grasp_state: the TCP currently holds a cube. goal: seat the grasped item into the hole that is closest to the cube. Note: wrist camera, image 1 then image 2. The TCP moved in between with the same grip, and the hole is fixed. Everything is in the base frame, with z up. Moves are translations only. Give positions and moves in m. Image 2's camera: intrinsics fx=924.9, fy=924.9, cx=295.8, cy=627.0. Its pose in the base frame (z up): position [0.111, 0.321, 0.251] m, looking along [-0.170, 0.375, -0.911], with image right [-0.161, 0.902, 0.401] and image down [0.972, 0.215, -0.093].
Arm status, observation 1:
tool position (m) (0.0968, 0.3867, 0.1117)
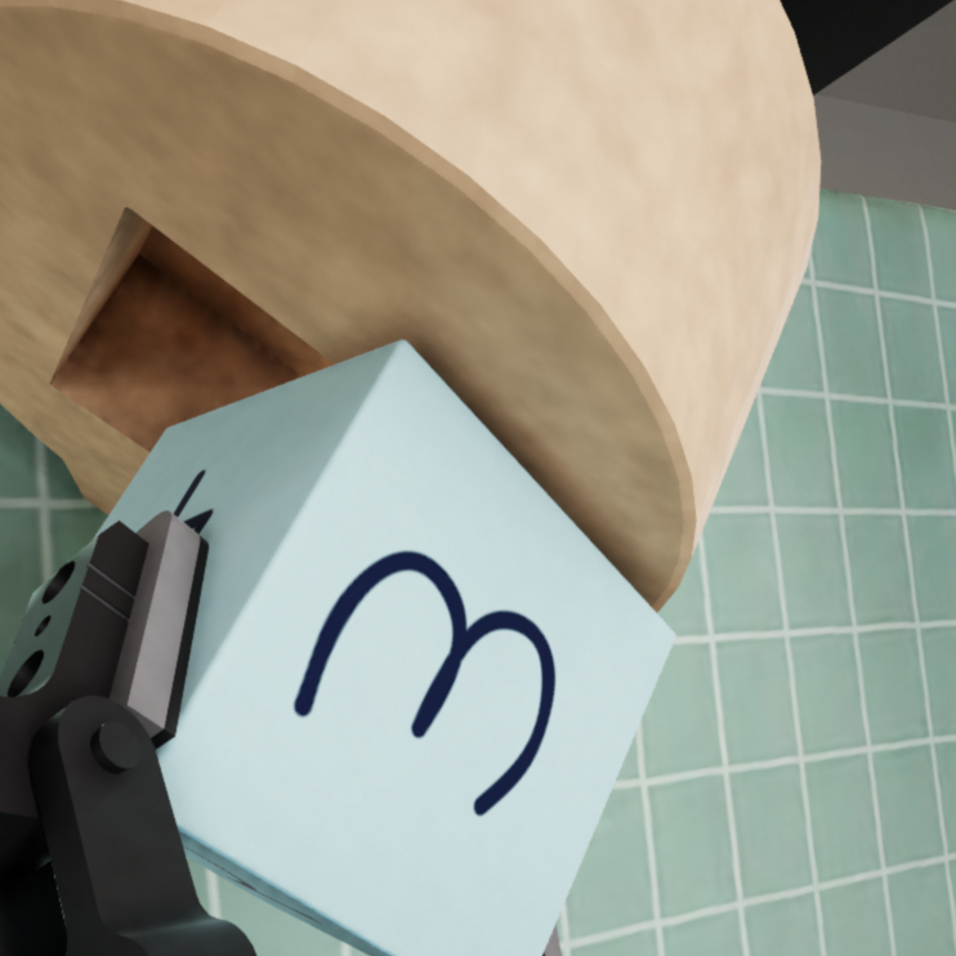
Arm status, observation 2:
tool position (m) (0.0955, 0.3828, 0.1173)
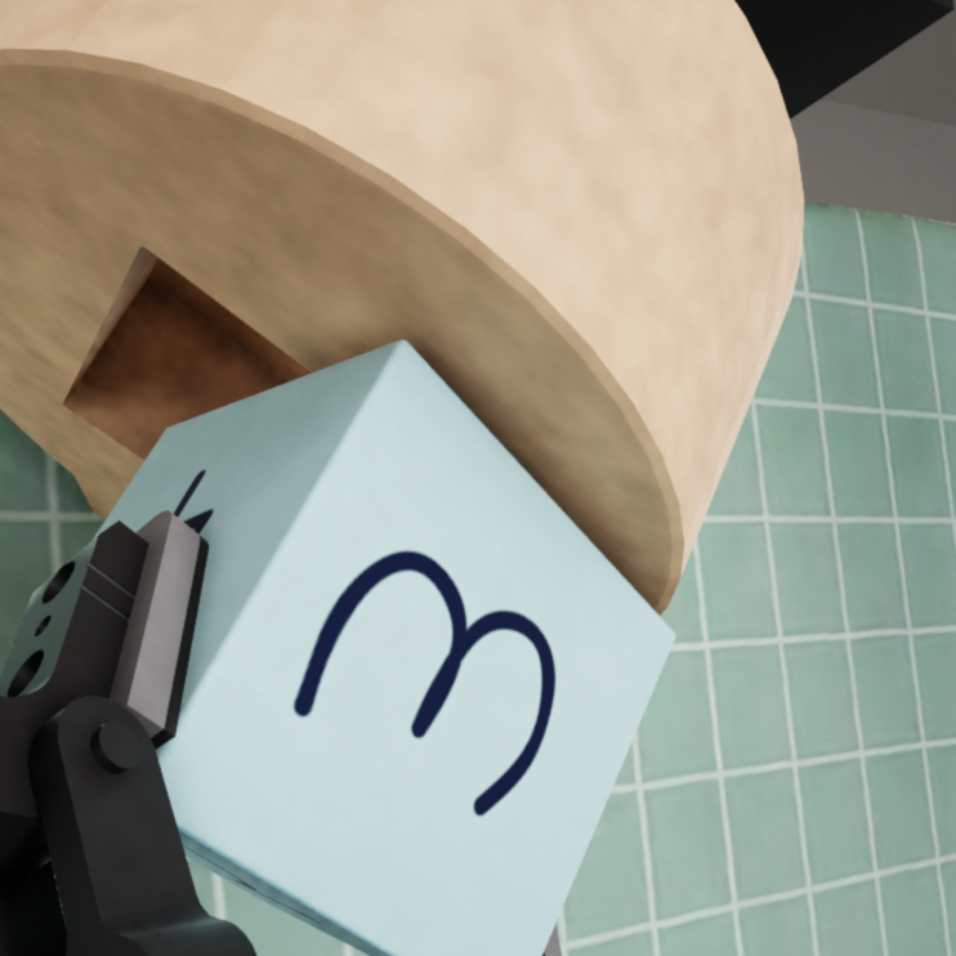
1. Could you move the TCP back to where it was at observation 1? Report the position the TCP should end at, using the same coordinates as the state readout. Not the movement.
(0.0968, 0.3867, 0.1117)
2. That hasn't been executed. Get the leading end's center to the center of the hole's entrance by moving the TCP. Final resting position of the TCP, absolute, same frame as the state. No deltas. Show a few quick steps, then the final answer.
Now at (0.0955, 0.3828, 0.1173)
Move by (-0.0114, -0.0223, -0.0199)
x: 0.0955 - 0.0114 = 0.0841
y: 0.3828 - 0.0223 = 0.3605
z: 0.1173 - 0.0199 = 0.0974
So: (0.0841, 0.3605, 0.0974)
